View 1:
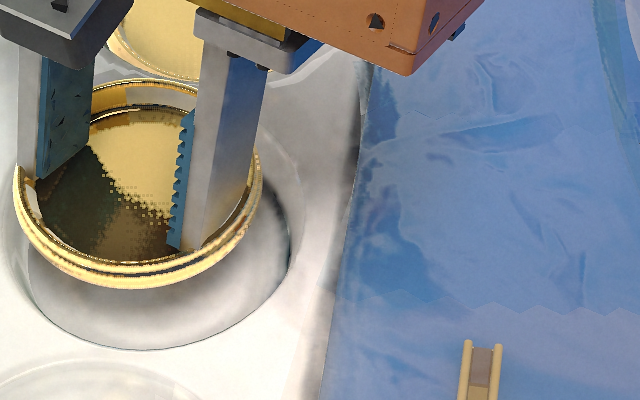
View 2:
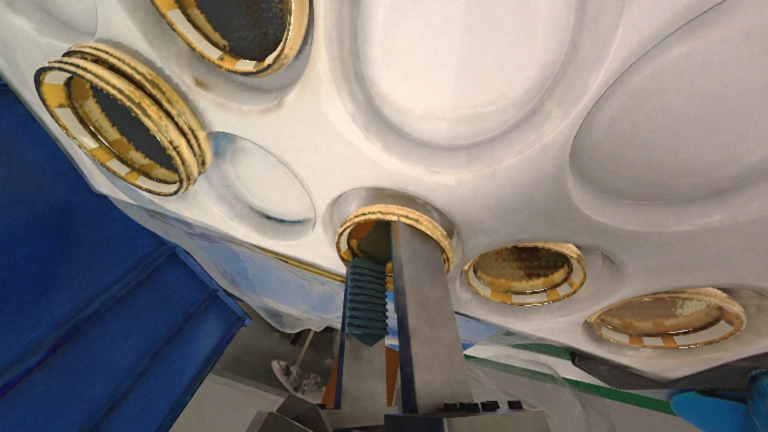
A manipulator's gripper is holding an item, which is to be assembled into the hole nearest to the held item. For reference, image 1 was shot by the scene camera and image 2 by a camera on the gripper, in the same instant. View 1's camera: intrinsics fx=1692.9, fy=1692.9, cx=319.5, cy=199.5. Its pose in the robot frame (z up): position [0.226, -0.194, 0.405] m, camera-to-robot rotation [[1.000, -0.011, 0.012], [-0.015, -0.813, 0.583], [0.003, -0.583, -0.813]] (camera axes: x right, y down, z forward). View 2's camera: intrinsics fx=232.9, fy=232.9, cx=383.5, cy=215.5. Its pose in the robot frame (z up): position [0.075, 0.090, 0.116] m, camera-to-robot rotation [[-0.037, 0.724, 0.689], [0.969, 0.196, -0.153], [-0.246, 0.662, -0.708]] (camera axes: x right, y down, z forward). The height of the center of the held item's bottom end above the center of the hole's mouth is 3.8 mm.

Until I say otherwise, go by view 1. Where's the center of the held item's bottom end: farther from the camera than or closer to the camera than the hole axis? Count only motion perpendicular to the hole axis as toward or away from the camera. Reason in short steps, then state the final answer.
View 1: leading end at (139, 192), hole at (151, 213)
View 2: leading end at (394, 246), hole at (388, 243)
Let g be the gap along the axis, d the offset away from view 1's camera, and s the offset to the right in view 1
s ≈ -2.5 mm
In view 1 it looks 6.2 mm out along the axis: 0.58 g + 0.81 d = 6.2
In view 2 it looks 0.6 mm out along the axis: 0.78 g - 0.19 d + 0.6 s = 0.6
Solving: g = 3.9 mm, d = 4.9 mm
Final answer: farther

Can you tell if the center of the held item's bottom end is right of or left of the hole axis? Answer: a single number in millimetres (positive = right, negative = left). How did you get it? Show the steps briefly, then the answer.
Leading end at (139, 192), hole at (151, 213)
Gap along the axis ≈ 3.8 mm
Pushed straight in, it lands at (140, 200)
Its miss has a component of 9.0 px left
Scale that way ≈ 3.66 px/mm
Offset = 9.0 / 3.66 = 2.5 mm
Final answer: -2.5

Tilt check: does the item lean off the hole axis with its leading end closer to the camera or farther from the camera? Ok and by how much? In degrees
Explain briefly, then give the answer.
If it were straight, the item would be seen about 36° from end-on
It's seen about 37° from end-on
Its tail end leans 37 - 36 = 1° farther from the camera, so its leading end points closer to the camera
Final answer: closer, 1 degree
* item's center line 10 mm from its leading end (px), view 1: (136, 169)
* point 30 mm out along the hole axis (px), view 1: (142, 146)
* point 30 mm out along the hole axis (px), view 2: (374, 286)
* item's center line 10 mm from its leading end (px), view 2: (390, 259)
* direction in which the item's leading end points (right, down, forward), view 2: [0.23, -0.66, 0.71]
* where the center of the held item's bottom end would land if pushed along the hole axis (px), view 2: (395, 241)
